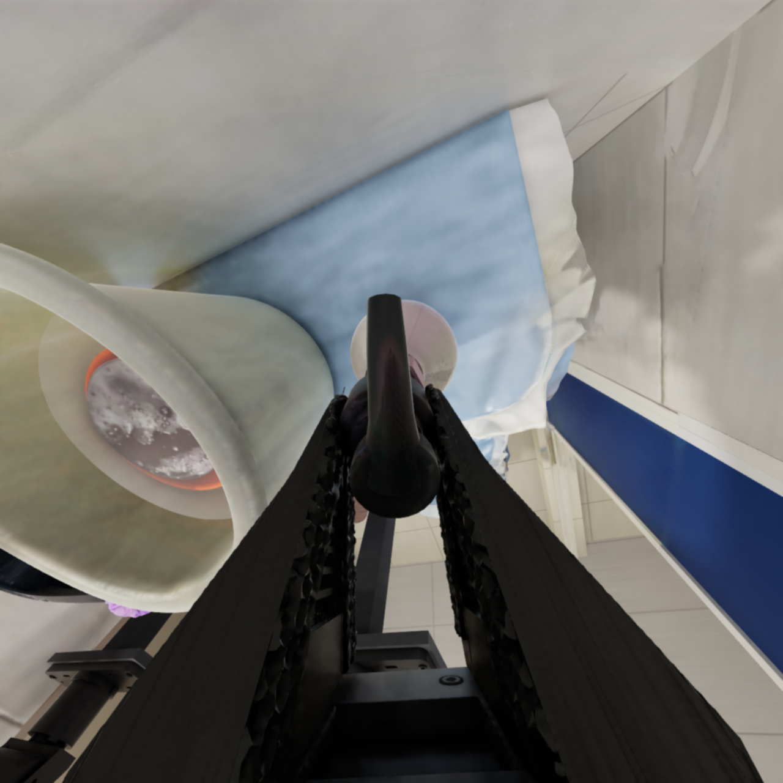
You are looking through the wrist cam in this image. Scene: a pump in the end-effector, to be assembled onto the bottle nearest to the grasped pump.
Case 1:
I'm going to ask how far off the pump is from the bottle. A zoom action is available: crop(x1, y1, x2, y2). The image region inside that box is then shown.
crop(280, 270, 500, 490)
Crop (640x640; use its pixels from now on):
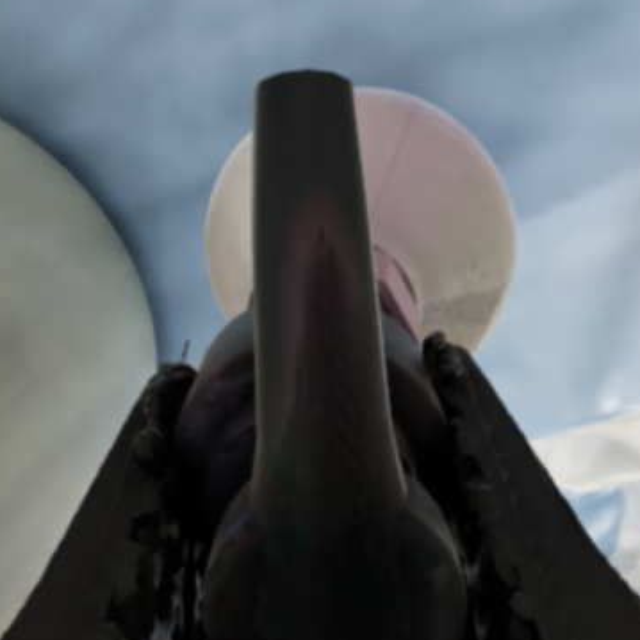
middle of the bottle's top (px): [325, 349]
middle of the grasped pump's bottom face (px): [314, 410]
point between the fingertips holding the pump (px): [311, 379]
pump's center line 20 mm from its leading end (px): [313, 486]
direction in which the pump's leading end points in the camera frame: [-0.01, -0.31, 0.95]
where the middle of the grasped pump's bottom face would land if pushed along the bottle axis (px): [324, 374]
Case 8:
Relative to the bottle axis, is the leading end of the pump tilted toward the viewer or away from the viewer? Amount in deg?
away, 6°
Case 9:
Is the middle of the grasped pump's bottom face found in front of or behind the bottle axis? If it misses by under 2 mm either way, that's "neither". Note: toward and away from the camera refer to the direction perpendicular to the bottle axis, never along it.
behind
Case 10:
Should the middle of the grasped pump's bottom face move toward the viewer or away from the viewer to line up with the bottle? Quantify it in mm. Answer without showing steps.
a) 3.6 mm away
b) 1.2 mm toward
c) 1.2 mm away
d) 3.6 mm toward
d
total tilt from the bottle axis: 8°
